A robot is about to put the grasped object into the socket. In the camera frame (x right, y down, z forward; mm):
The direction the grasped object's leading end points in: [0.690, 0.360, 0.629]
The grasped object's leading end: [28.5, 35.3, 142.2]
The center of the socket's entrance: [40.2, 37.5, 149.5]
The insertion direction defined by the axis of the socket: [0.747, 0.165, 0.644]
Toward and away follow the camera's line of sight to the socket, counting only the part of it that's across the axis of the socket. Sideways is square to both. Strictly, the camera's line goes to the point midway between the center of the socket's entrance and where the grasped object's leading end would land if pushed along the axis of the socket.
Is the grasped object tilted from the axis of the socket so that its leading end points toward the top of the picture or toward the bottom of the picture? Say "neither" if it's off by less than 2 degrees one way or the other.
down
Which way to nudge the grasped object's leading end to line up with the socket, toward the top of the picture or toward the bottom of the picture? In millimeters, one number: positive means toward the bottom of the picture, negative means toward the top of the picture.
0
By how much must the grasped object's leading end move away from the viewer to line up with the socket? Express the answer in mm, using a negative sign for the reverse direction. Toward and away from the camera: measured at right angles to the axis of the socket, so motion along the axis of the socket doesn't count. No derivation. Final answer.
-2
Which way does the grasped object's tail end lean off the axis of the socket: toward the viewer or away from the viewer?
toward
